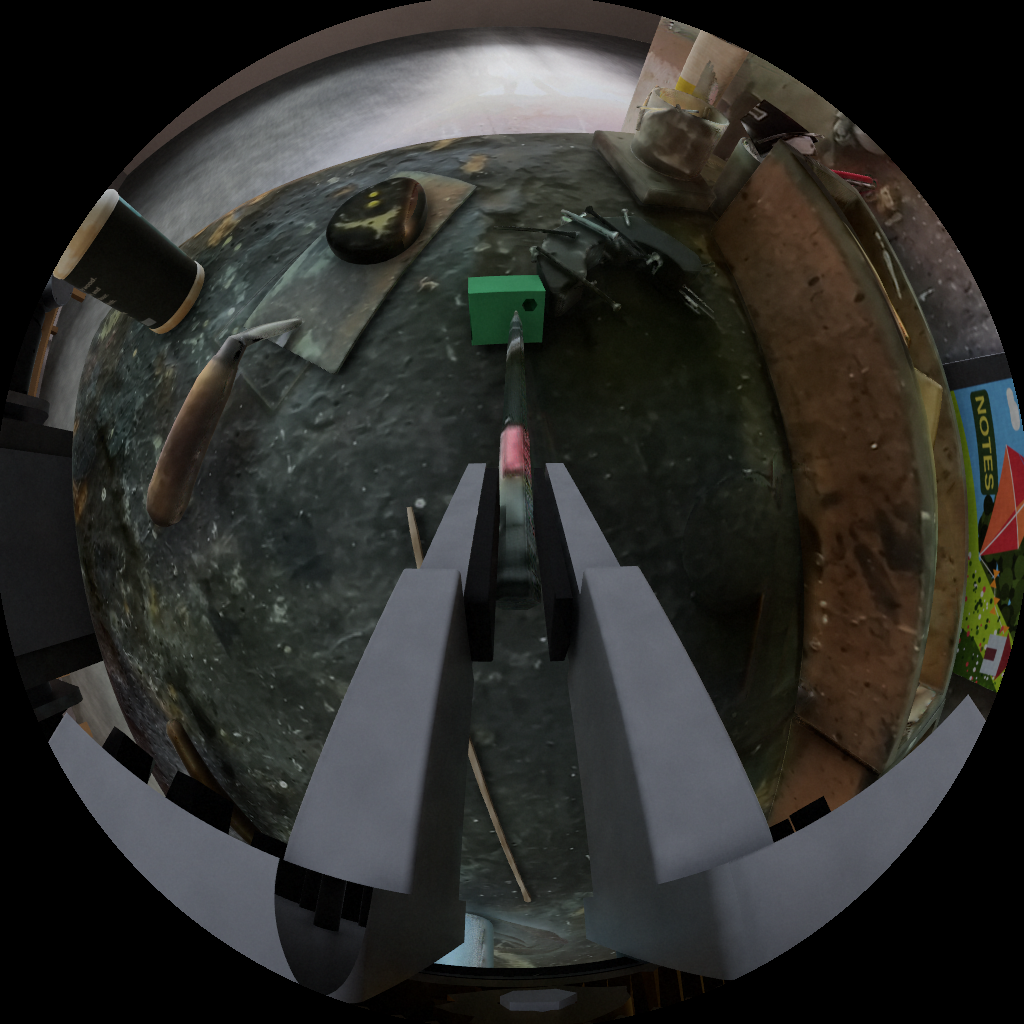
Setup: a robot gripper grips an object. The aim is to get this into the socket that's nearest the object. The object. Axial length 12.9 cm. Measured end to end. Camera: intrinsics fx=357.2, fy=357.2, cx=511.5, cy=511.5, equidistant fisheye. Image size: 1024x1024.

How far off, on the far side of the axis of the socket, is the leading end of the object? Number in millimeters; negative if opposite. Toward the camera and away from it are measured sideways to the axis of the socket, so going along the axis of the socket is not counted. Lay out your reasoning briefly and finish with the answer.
Leading end at x=516, y=311, socket at x=529, y=305
Gap along the axis ≈ 16.2 mm
Pushed straight in, it lands at x=512, y=298
Its miss has a component of 11.0 px nearer to the camera
Scale that way ≈ 1.77 px/mm
Offset = 11.0 / 1.77 = 6.2 mm
So: -6.2

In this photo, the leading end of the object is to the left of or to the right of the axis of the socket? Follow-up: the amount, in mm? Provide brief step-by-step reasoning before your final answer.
Leading end at x=516, y=311, socket at x=529, y=305
Gap along the axis ≈ 16.2 mm
Pushed straight in, it lands at x=512, y=298
Its miss has a component of 14.4 px to the left
Scale that way ≈ 2.04 px/mm
Offset = 14.4 / 2.04 = 7.1 mm
So: left, 7.1 mm
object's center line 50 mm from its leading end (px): x=516, y=373
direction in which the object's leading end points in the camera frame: [0.01, -0.85, 0.53]
